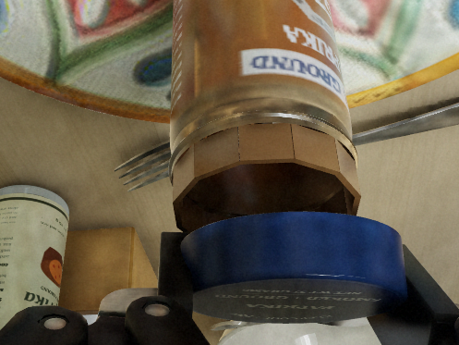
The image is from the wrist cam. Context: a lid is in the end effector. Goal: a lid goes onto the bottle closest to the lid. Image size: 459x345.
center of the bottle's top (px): (264, 213)
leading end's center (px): (287, 246)
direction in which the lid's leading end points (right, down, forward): [0.03, -0.91, 0.42]
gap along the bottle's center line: 0.72 cm
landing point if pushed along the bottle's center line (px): (285, 220)
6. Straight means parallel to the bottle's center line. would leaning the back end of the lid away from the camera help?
no
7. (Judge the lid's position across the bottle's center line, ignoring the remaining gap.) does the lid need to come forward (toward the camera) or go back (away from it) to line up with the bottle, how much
forward, 3.8 mm
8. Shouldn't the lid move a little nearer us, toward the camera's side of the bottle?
Yes
